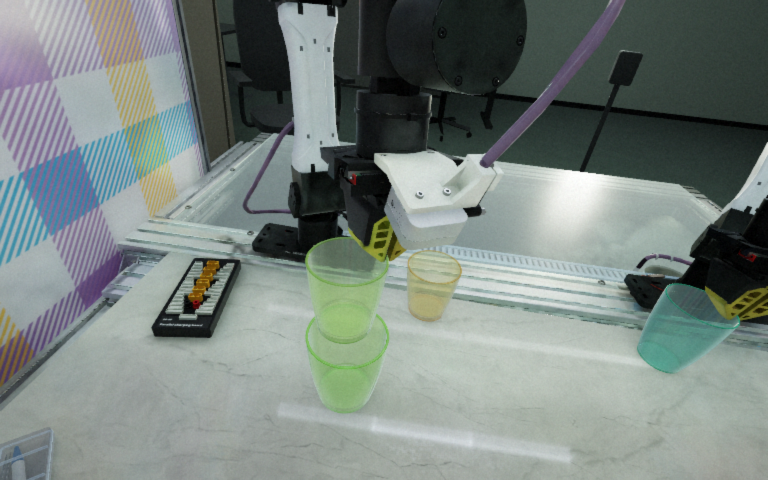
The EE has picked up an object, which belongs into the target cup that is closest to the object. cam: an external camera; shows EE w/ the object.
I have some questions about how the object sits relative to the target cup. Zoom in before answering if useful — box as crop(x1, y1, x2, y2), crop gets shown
crop(260, 230, 430, 400)
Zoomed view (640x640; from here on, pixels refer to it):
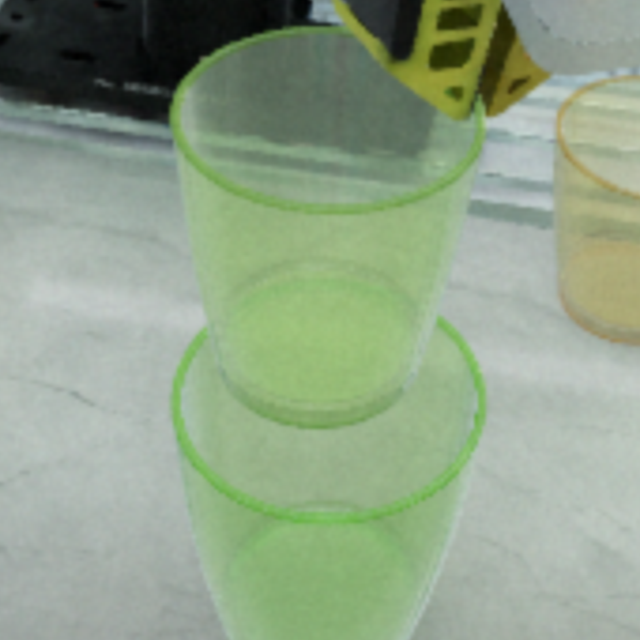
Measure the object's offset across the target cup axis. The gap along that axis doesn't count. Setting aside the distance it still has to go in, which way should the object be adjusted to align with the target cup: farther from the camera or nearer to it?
Nearer
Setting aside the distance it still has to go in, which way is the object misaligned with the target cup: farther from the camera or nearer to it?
Farther
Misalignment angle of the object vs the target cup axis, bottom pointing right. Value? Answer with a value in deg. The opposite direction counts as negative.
0
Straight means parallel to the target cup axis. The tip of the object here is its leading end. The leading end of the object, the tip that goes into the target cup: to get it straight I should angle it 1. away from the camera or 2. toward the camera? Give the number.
1
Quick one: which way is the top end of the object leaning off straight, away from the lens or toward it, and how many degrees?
Away from the lens, 2°
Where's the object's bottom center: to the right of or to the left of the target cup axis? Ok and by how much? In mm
3.6 mm left
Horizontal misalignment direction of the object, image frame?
left
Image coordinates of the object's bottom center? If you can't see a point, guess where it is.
[318, 353]
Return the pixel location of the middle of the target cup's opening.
[330, 388]
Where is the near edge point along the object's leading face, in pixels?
[314, 432]
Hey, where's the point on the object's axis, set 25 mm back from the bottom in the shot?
[322, 282]
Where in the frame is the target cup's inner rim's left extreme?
[180, 385]
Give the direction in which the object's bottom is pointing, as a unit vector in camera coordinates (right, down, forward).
[-0.09, 0.84, 0.53]
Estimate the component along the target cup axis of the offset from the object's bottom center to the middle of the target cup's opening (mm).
8.7
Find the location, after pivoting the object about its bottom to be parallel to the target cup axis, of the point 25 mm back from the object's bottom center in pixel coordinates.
[321, 284]
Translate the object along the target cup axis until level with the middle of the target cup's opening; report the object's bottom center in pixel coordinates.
[317, 376]
